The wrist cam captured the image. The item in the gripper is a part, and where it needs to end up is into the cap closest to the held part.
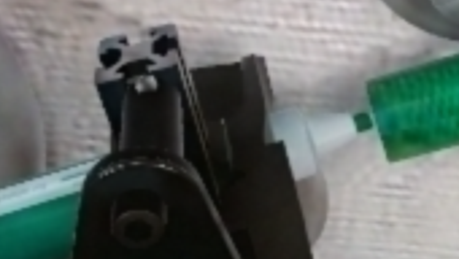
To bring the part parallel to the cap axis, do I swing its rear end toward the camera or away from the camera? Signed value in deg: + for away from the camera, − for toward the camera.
11

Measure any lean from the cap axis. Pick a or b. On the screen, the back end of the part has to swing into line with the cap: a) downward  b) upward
b

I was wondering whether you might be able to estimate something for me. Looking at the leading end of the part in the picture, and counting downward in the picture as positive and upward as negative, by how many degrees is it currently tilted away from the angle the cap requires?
-2°
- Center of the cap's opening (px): [375, 121]
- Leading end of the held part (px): [370, 119]
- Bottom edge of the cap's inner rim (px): [386, 156]
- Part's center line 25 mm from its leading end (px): [250, 156]
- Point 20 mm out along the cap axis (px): [281, 147]
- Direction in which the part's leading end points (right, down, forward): [0.96, -0.27, 0.10]

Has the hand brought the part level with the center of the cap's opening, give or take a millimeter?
Yes
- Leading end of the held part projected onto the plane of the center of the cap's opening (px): [374, 118]
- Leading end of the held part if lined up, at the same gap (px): [371, 123]
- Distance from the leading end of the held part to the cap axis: 3 mm
